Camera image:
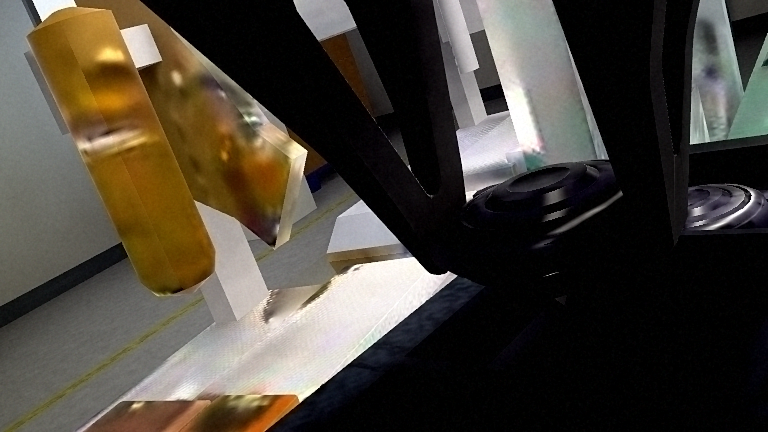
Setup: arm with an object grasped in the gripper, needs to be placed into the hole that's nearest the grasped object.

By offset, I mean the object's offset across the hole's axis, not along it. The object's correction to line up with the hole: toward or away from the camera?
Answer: Away
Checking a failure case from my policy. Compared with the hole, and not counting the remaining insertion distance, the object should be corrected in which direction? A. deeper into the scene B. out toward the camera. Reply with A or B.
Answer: A
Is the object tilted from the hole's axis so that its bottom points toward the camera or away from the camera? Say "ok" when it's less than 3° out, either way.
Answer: ok
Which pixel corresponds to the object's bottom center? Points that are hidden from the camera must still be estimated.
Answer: [556, 241]
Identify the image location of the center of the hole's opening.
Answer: [603, 296]
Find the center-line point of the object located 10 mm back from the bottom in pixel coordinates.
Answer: [541, 192]
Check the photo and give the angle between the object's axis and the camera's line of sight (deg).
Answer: 69°
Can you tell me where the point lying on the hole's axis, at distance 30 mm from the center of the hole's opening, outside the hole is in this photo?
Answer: [566, 168]
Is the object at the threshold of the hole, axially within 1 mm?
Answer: no
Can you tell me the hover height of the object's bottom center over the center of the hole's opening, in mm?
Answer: 21.5 mm
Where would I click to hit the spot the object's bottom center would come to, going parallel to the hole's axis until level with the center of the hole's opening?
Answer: [585, 338]
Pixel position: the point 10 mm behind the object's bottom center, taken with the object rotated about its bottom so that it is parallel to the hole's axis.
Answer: [542, 192]
